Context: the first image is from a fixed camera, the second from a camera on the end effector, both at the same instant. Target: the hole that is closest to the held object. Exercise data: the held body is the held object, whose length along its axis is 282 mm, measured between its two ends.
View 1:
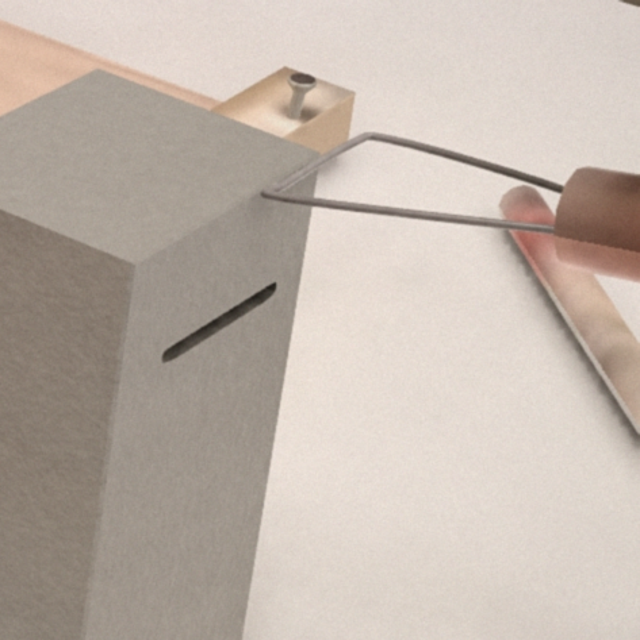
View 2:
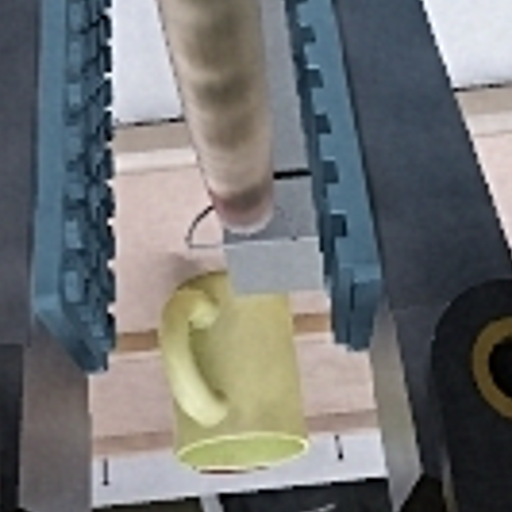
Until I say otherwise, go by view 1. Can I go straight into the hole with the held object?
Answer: No. Tilt the held object's back end 9.1° toward the bottom of the picture and 6.0° further from the camera, pivoting on its leading end. Move the held object 31 mm toward the bottom of the picture and 7 mm nearer to the camera. Then guide it straight in.
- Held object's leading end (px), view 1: (308, 164)
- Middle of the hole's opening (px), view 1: (220, 322)
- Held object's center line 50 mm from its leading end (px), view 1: (570, 211)
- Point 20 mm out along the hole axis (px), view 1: (320, 364)
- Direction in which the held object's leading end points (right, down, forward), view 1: [-0.83, -0.18, 0.53]
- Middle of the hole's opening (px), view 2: (300, 173)
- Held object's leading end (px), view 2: (244, 243)
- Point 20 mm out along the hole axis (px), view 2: (299, 145)
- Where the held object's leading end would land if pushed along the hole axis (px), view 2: (244, 245)
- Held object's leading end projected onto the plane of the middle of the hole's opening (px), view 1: (301, 161)
